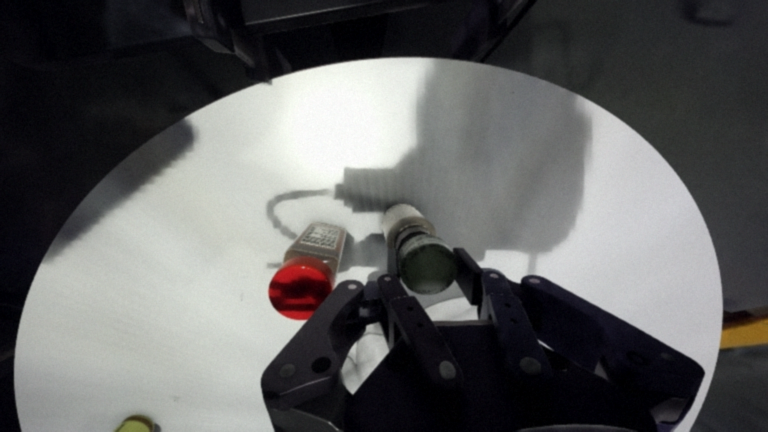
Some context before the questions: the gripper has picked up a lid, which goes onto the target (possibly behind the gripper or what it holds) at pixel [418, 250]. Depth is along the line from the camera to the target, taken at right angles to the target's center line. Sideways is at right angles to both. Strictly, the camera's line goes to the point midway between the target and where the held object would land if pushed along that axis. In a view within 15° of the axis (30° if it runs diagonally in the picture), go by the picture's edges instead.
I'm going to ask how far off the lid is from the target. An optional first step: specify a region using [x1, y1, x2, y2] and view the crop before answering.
[390, 200, 490, 300]
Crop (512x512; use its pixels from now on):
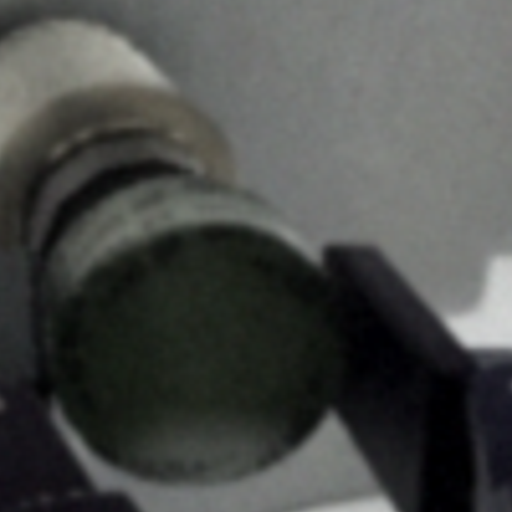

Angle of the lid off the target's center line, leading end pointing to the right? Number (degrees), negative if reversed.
5

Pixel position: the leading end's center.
(179, 306)

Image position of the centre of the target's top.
(143, 260)

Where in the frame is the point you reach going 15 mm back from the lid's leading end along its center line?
(200, 362)

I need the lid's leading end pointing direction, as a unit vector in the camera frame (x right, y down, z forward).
[-0.02, -0.30, 0.95]

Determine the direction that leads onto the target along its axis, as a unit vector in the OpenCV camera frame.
[-0.09, -0.24, 0.97]

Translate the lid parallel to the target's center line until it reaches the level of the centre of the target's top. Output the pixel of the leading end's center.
(142, 246)
